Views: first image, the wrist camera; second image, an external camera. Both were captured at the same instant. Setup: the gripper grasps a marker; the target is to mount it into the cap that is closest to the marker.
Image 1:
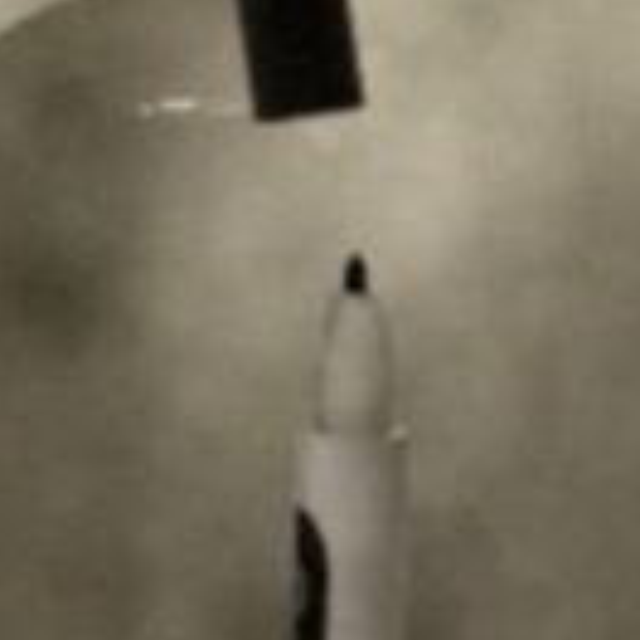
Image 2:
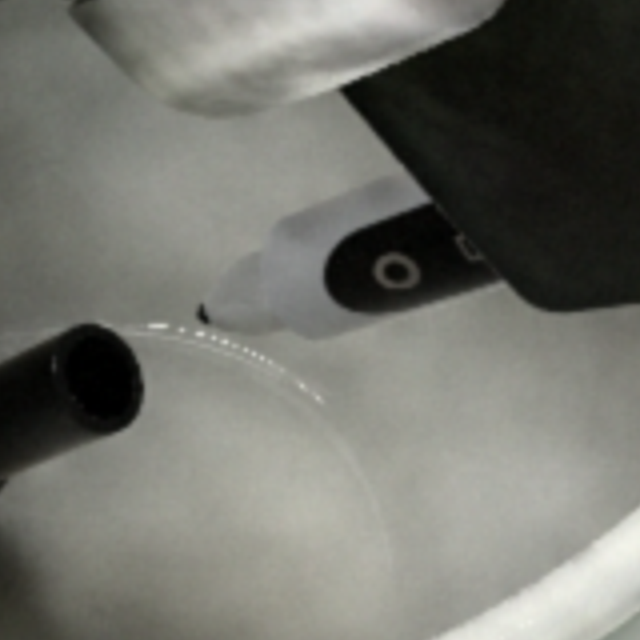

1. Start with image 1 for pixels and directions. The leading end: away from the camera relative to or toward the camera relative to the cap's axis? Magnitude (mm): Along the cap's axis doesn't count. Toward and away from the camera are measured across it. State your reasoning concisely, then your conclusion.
Image 1: leading end at (356, 249), cap at (310, 117)
Image 2: leading end at (197, 317), cap at (100, 377)
Let g be the gap along the axis, d the offset away from image 1's camera, and s the offset to the right in image 1
s ≈ 2.2 mm
In image 1 it looks 12.1 mm out along the axis: 1.0 g + 0.01 d = 12.1
In image 2 it looks -1.2 mm across the axis (down is positive): 0.75 d - 0.66 s = -1.2
Solving: g = 12.1 mm, d = 0.3 mm
Final answer: Away, 0.3 mm

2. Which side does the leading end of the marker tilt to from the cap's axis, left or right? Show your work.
Leading end at (356, 249)
30 mm back along its center line: (348, 589)
If it were straight, that would be at (402, 581)
The difference has a component of 54.5 px left
At about 11.08 px/mm, that's 54.5 / 11.08 = 4.9 mm
Its back end leans asin(4.9 / 30) = 9° that way, so its leading end points right
Final answer: Right

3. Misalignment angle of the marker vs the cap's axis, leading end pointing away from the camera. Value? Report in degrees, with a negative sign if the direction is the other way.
4
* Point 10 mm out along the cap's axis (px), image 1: (328, 230)
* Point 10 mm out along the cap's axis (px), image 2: (173, 344)
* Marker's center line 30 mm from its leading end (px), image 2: (435, 232)
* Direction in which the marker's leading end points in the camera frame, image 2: [-0.58, 0.27, 0.76]
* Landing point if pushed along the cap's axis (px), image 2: (109, 358)
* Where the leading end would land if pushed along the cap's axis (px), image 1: (334, 113)
